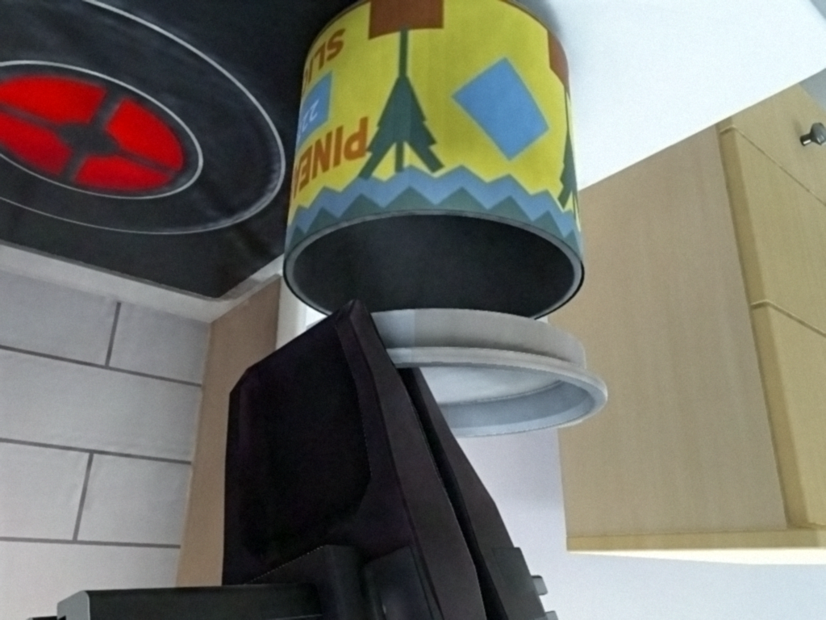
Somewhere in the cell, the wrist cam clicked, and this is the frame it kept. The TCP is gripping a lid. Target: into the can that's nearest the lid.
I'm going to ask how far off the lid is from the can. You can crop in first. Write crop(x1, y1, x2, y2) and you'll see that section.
crop(250, 50, 760, 560)
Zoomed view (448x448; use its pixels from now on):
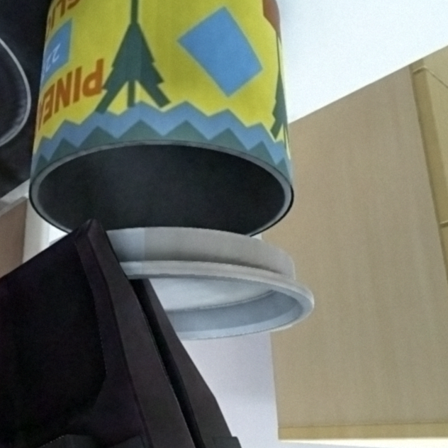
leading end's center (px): (162, 272)
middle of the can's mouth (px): (160, 206)
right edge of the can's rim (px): (282, 207)
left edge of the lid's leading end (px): (35, 272)
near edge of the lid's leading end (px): (163, 226)
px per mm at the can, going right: 4.1
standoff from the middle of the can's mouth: 1.8 cm
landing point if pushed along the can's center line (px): (163, 201)
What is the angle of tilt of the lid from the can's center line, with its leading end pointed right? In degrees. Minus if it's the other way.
-1
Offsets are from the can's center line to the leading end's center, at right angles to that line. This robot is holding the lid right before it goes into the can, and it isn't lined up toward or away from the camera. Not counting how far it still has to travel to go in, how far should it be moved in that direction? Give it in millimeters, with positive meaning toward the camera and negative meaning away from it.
-3 mm
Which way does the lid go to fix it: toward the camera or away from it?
Away from the camera, 3 mm.
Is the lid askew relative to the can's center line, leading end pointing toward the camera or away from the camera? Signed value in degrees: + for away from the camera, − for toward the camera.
-1
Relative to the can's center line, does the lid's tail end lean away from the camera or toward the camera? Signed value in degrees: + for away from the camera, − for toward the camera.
1
